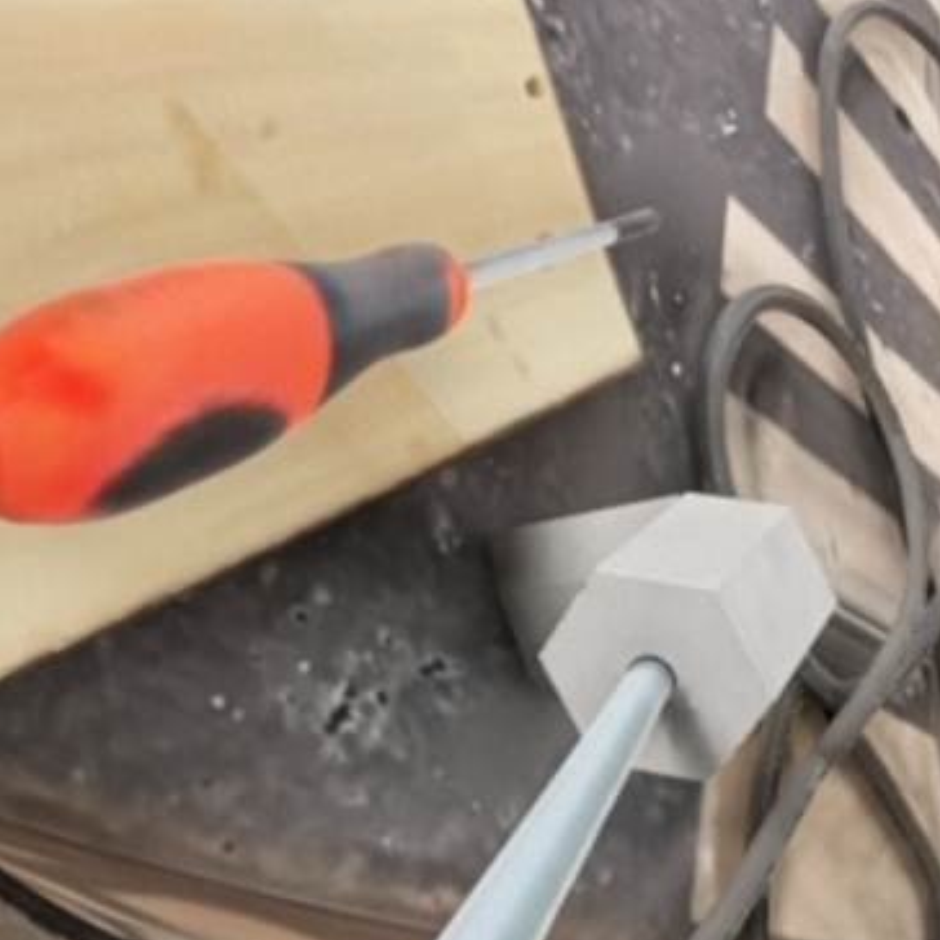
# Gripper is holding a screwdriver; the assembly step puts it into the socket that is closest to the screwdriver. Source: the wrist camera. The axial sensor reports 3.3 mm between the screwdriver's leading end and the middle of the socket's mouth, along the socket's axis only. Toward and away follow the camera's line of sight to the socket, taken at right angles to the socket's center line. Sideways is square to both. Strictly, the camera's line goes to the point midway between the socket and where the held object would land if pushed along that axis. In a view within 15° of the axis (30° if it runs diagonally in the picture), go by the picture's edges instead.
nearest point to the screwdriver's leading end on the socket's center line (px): [645, 687]
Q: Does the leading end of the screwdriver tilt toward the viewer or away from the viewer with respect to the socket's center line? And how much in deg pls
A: away, 16 deg
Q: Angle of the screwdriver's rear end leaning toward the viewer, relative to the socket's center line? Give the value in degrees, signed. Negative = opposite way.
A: 16
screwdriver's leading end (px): [650, 678]
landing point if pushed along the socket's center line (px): [658, 670]
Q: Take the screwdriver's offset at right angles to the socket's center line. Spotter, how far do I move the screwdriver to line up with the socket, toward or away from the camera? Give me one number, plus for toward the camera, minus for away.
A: -2.0 mm
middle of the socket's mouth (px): [652, 679]
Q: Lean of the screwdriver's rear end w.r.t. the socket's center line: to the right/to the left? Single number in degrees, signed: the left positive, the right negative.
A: -4
